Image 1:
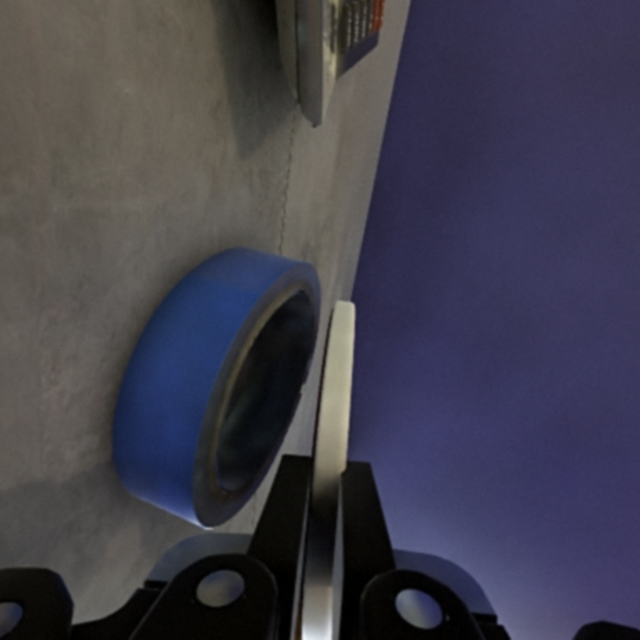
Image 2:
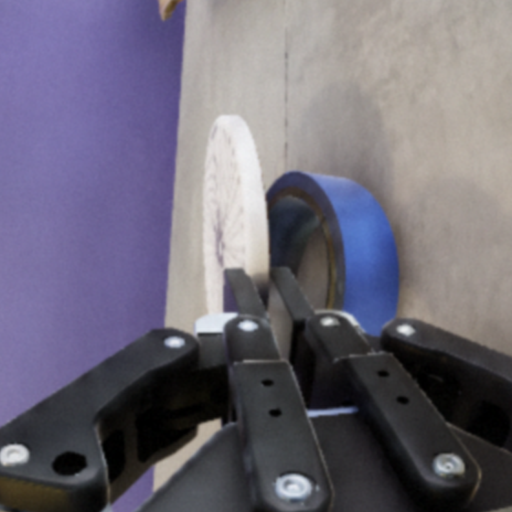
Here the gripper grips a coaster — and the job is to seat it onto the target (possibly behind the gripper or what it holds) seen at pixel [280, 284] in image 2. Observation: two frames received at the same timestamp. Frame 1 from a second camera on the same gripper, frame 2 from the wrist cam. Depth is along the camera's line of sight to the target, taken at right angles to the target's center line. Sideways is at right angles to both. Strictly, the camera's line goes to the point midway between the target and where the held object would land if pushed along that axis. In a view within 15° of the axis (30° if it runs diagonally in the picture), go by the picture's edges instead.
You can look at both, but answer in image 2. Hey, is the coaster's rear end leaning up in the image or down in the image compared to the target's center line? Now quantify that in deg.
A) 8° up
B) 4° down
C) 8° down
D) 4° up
C
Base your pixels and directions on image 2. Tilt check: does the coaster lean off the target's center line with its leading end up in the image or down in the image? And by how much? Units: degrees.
Up, 8°
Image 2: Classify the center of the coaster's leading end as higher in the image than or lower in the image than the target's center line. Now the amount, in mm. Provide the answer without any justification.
Higher, 13.4 mm
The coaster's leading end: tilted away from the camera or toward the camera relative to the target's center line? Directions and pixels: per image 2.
Toward
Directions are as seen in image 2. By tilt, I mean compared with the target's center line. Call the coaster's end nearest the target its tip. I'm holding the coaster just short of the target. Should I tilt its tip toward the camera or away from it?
Away from the camera.
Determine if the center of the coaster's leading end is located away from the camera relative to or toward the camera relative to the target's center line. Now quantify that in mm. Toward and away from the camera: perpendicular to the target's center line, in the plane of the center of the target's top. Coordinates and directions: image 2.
Toward, 4.1 mm
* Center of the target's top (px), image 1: (277, 387)
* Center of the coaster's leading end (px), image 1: (322, 442)
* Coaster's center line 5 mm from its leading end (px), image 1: (336, 444)
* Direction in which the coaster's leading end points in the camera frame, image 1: [-1.00, -0.08, 0.06]
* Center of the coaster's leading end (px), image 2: (239, 247)
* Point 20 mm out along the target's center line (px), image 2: (236, 280)
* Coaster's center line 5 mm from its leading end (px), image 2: (226, 247)
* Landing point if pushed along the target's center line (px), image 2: (288, 252)
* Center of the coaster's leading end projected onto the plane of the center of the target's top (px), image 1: (267, 422)
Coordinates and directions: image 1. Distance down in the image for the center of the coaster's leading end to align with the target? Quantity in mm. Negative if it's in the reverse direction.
-13.1
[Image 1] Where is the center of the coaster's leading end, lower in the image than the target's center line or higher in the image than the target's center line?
Lower
